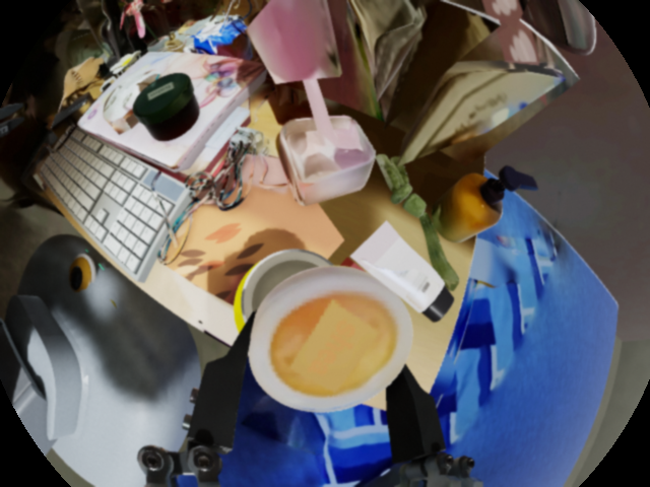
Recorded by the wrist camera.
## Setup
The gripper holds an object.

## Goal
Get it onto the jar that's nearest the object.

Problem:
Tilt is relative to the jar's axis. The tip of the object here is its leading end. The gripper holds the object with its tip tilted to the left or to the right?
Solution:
The tip is tilted to the left.
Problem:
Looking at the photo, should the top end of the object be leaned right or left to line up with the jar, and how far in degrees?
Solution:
Left, 6°
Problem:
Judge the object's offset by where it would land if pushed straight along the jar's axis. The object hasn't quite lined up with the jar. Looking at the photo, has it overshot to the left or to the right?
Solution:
It has overshot to the right.
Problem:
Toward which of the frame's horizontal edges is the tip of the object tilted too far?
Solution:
Toward the top edge
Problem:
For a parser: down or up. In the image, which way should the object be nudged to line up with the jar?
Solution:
up
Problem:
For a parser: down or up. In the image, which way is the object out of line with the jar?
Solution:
down
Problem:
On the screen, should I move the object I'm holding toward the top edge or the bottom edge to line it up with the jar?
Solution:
top
